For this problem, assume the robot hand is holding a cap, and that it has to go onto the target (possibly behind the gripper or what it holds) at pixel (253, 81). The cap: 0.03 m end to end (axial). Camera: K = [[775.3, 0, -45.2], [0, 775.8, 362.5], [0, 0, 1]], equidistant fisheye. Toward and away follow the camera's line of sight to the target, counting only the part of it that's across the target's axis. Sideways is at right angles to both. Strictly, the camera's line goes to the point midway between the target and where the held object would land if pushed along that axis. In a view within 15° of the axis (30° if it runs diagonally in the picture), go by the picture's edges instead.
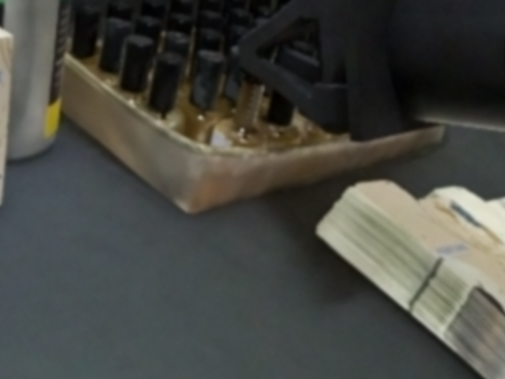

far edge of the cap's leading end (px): [253, 67]
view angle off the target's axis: 68.9°
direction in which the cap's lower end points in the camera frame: [-0.10, 0.60, 0.79]
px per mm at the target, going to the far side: 0.7
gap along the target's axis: 3.5 mm
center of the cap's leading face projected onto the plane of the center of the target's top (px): [250, 79]

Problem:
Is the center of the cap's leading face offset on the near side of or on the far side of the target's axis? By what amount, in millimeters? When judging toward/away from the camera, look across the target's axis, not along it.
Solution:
Unclear from this view: somewhere between 5.0 mm to the near side and 6.0 mm to the far side. A closer look or another angle would help.

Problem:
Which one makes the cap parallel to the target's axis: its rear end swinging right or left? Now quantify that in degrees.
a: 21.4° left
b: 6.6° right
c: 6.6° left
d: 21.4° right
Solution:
c

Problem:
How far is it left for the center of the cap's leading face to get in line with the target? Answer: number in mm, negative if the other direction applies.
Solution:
-2.1
